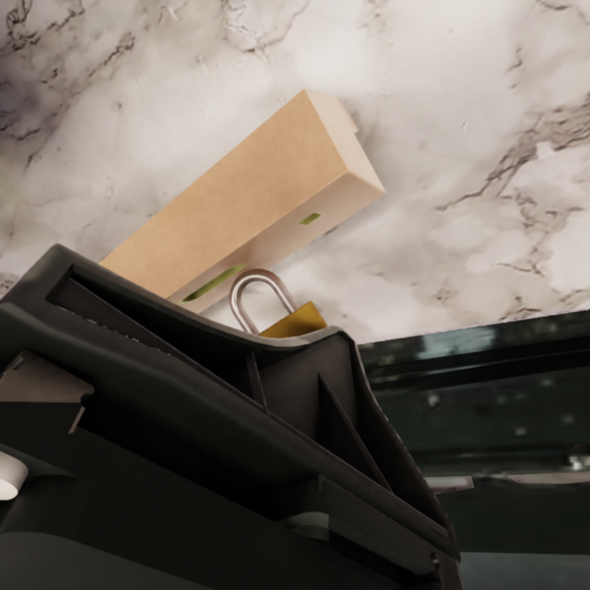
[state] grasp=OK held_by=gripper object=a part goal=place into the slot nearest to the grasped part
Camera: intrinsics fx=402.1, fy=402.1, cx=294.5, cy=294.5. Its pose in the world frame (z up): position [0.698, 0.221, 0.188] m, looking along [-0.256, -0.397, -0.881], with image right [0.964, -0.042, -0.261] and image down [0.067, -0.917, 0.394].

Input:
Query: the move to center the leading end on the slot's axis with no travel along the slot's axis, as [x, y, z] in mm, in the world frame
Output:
[-9.3, -2.3, 8.4]

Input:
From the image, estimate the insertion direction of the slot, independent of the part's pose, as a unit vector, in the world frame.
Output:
[-0.52, 0.78, -0.36]

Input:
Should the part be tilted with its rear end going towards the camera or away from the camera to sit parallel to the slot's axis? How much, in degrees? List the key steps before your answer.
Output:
If it were straight, the part would be seen about 76° from end-on
It's seen about 83° from end-on
Its rear end leans 83 - 76 = 7° away from the camera, so its leading end points towards the camera
Final answer: Towards, 7°

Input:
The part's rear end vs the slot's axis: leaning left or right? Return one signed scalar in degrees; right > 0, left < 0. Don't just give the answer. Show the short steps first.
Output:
Leading end at (241, 273)
30 mm back along its center line: (282, 335)
If it were straight, that would be at (273, 340)
The difference has a component of 10.8 px right
At about 2.52 px/mm, that's 10.8 / 2.52 = 4.3 mm
Its rear end leans asin(4.3 / 30) = 8° that way, so its leading end points left
Final answer: 8

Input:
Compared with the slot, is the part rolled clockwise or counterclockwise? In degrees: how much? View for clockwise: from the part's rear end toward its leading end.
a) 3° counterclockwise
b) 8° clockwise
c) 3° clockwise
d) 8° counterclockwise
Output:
b

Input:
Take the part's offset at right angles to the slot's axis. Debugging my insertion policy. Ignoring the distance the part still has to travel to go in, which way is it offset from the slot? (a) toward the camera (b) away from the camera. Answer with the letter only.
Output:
b

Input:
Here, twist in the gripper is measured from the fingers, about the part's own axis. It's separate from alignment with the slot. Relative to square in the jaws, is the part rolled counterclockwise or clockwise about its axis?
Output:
Clockwise

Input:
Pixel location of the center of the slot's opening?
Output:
(211, 284)

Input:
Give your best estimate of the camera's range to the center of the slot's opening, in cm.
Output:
16.2 cm

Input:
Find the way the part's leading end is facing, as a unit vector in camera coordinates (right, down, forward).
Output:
[-0.55, -0.83, 0.01]

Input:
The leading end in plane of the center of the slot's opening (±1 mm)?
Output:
Yes

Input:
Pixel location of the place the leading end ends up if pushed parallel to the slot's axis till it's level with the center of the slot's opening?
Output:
(241, 273)

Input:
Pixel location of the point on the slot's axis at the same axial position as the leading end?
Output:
(212, 285)
